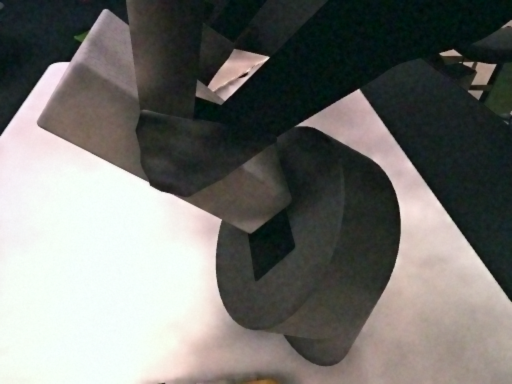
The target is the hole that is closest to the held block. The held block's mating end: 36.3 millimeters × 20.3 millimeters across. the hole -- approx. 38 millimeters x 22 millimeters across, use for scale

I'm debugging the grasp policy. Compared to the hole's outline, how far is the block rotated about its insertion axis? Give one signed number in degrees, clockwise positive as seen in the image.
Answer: -2°
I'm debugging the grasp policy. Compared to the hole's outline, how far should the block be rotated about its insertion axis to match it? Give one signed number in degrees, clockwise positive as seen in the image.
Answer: 2°
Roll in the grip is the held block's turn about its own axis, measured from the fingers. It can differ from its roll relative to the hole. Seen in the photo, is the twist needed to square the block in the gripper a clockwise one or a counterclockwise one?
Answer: It's a clockwise twist.
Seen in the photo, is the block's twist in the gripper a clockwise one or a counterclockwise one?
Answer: It's a counterclockwise twist.
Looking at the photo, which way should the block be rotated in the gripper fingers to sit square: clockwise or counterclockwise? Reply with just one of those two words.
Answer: clockwise
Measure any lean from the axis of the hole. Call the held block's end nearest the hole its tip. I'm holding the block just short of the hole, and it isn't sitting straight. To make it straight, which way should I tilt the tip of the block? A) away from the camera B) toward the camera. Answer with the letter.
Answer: B
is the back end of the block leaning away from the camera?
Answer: no
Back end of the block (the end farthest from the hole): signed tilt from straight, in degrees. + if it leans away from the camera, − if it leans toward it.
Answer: -7°
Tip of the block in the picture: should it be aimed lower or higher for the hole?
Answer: higher
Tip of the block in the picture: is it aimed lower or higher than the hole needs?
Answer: lower
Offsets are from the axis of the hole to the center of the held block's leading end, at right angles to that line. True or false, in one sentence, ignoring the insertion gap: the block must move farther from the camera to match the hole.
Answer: False, it must not move farther from the camera.
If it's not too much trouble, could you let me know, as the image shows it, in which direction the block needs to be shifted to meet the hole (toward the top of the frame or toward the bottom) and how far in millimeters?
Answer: Toward the bottom of the frame, 12.4 mm
